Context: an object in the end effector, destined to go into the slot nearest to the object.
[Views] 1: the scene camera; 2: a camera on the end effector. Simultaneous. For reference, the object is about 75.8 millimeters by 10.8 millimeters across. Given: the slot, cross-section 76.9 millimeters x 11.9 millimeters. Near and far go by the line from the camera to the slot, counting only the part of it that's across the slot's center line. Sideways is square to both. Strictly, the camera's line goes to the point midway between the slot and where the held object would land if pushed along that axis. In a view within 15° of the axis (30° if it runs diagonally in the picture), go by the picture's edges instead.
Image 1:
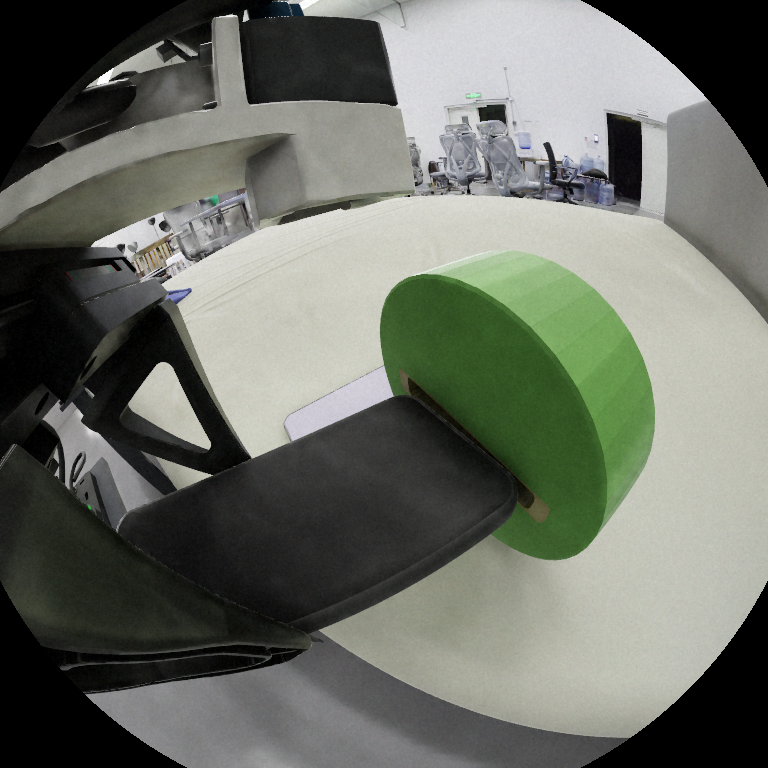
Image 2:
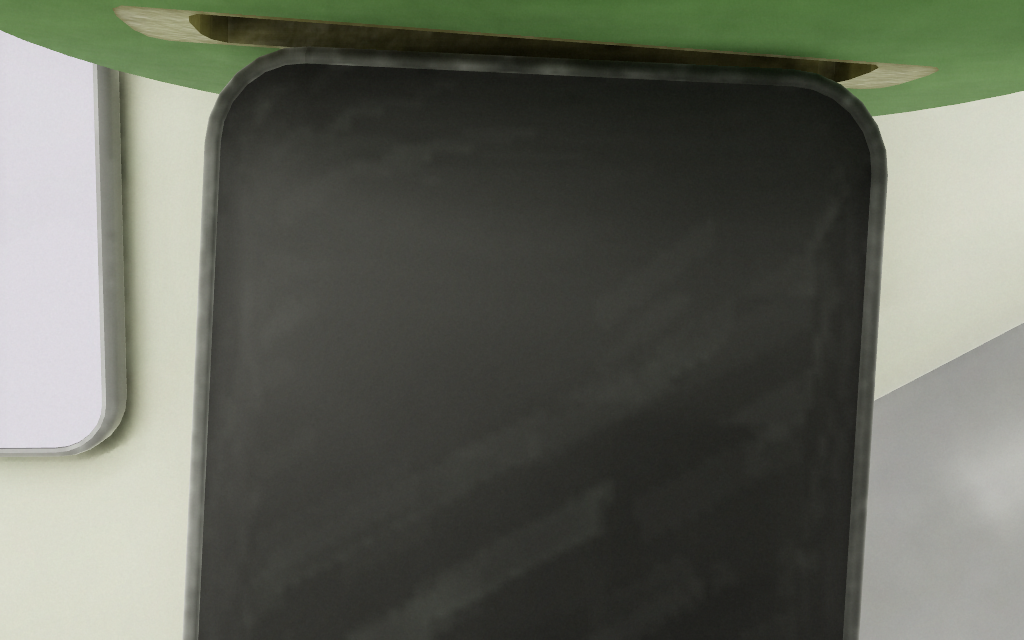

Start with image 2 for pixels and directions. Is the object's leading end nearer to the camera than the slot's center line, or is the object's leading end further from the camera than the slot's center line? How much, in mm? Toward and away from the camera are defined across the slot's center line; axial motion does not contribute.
0 mm
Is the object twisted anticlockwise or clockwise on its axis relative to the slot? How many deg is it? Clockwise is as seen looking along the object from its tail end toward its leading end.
9° anticlockwise
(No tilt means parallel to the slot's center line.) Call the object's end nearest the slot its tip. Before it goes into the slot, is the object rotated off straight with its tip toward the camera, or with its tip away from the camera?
It's rotated with its tip away from the camera.
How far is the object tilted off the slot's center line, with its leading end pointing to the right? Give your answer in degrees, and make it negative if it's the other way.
+1
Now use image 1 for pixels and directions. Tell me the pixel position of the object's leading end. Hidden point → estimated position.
(460, 438)
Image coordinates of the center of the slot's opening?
(462, 436)
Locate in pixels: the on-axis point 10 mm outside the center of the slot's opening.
(442, 449)
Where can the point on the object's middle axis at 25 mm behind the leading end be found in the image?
(405, 468)
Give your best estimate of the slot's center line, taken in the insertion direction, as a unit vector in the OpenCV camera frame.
[0.85, -0.44, 0.28]
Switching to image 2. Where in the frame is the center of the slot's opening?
(547, 53)
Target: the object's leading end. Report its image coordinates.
(548, 64)
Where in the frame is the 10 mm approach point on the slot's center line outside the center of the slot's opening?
(543, 142)
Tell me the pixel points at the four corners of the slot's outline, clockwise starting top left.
(180, 12), (888, 65), (833, 85), (207, 41)
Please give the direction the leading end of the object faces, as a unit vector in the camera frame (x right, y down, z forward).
[0.05, -1.00, -0.02]
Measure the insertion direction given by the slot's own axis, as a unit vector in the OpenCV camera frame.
[0.04, -0.99, -0.10]
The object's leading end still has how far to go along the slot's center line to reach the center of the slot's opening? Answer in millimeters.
1 mm
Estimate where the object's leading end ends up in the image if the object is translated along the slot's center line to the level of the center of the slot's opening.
(548, 53)
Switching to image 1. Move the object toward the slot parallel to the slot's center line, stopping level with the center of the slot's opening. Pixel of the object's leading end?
(462, 436)
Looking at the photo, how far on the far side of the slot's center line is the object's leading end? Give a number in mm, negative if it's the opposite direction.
0
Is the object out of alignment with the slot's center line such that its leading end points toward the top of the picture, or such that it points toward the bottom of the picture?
down
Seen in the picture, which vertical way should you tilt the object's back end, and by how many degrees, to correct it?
Down, 3°
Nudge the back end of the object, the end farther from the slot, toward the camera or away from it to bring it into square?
Away from it
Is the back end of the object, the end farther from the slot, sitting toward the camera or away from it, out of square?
Toward the camera
